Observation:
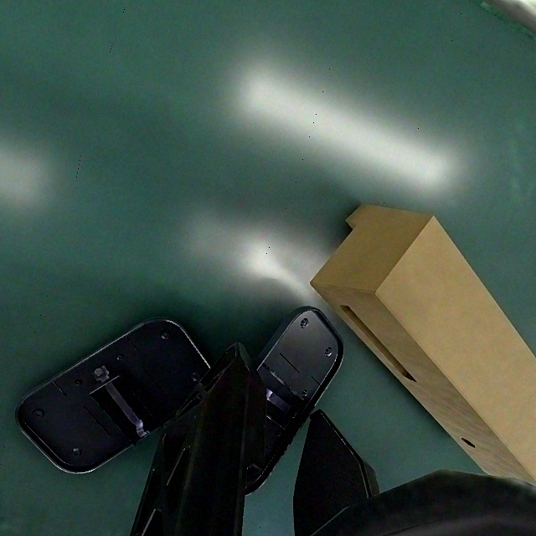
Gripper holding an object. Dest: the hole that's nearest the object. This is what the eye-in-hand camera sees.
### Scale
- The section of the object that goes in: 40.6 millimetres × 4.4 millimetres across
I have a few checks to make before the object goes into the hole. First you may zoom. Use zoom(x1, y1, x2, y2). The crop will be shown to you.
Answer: zoom(230, 160, 500, 430)
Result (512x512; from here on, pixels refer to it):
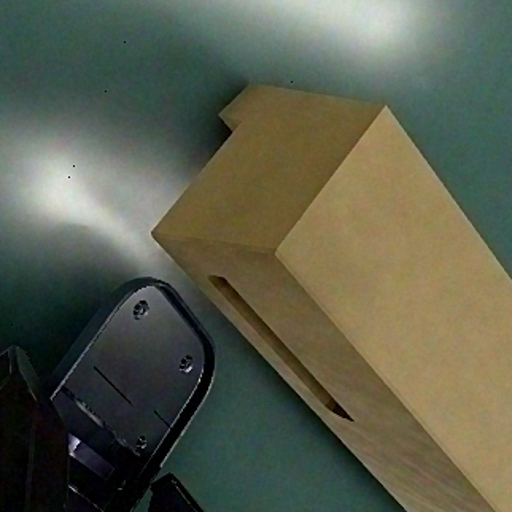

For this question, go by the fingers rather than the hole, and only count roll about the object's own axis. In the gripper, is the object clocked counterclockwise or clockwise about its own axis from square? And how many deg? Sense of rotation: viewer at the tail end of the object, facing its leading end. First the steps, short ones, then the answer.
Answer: Across its leading end, its midline runs from (179, 307) to (194, 314)
Square in the fingers, that would run from (181, 309) to (192, 312)
So it's rolled about 21° clockwise
Answer: Clockwise, 21 degrees

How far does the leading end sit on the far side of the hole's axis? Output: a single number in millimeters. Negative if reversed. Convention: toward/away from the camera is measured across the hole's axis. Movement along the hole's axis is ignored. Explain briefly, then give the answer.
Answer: Leading end at (186, 310), hole at (281, 349)
Gap along the axis ≈ 2.8 mm
Pushed straight in, it lands at (195, 300)
Its miss has a component of 11.9 px away from the camera
Scale that way ≈ 1.37 px/mm
Offset = 11.9 / 1.37 = 8.7 mm
Answer: 8.7

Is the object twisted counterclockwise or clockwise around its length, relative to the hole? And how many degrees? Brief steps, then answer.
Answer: Across its leading end, its midline runs from (179, 307) to (194, 314)
Matched to the hole, that would run from (181, 309) to (192, 312)
So it's rolled about 20° clockwise
Answer: Clockwise, 20 degrees

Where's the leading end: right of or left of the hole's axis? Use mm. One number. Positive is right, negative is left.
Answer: -18.6

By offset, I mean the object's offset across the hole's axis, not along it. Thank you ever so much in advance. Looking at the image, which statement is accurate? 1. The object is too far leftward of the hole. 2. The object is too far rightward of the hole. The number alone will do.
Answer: 1

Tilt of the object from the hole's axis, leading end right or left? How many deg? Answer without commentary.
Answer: Left, 3 degrees

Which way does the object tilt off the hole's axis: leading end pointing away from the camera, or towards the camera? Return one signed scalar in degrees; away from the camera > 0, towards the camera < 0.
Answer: 0
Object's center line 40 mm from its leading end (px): (71, 479)
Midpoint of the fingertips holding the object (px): (96, 426)
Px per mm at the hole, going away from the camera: 1.5
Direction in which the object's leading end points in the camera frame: [0.59, -0.76, 0.27]
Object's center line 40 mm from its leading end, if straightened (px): (61, 471)
